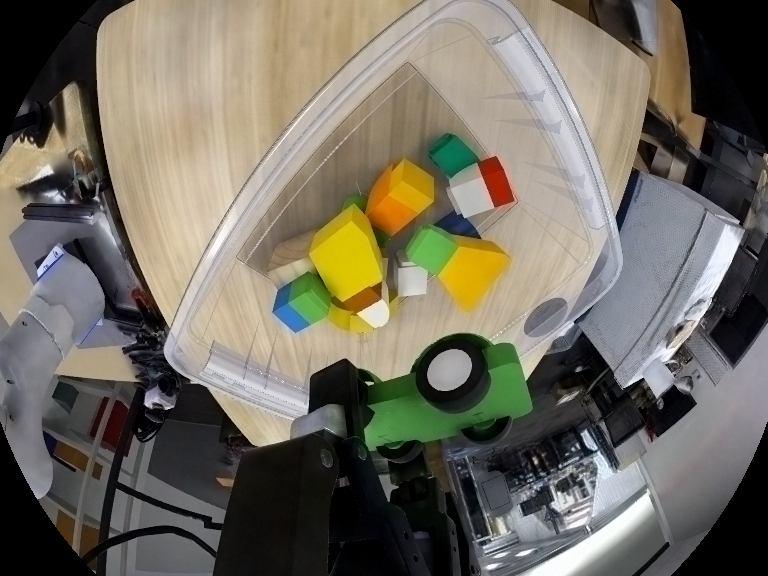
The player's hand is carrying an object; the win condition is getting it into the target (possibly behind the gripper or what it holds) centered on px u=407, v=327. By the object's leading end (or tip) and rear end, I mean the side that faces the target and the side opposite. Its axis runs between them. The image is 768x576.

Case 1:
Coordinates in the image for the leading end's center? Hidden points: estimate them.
[419, 380]

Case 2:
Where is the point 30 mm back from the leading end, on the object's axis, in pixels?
[422, 438]

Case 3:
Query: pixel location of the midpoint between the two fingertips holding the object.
[370, 394]

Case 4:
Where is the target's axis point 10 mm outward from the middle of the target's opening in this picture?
[410, 339]

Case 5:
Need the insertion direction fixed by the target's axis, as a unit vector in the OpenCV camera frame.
[-0.13, -0.61, 0.78]

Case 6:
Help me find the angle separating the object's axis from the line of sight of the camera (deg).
59 degrees

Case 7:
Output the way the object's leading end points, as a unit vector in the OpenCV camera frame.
[0.02, -0.64, 0.77]

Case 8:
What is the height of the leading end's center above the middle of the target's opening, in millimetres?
45 mm

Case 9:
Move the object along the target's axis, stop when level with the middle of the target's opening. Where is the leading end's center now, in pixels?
[402, 316]

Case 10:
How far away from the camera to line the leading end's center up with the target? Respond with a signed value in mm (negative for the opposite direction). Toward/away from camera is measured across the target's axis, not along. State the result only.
10

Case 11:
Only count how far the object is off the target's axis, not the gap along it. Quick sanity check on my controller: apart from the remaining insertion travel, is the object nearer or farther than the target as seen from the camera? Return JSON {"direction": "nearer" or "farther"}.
{"direction": "nearer"}

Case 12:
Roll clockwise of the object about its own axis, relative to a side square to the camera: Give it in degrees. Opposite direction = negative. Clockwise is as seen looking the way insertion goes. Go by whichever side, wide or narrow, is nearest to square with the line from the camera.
-23

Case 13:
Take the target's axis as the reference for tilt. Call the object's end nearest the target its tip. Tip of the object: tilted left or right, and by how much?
Right by 9°

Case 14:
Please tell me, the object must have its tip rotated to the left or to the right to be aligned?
To the left.

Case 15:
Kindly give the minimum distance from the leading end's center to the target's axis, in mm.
10 mm
